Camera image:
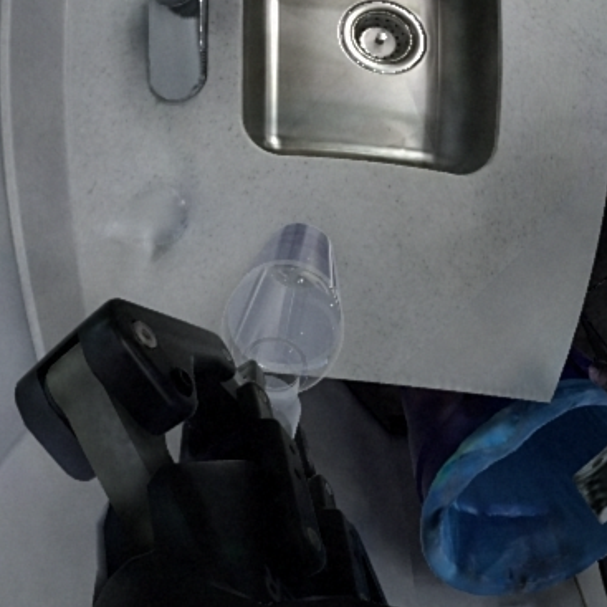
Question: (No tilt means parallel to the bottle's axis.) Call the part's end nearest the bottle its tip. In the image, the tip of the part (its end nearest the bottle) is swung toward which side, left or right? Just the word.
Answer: right
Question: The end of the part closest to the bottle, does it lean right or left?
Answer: It leans right.
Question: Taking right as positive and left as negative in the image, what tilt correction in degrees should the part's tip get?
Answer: -6°
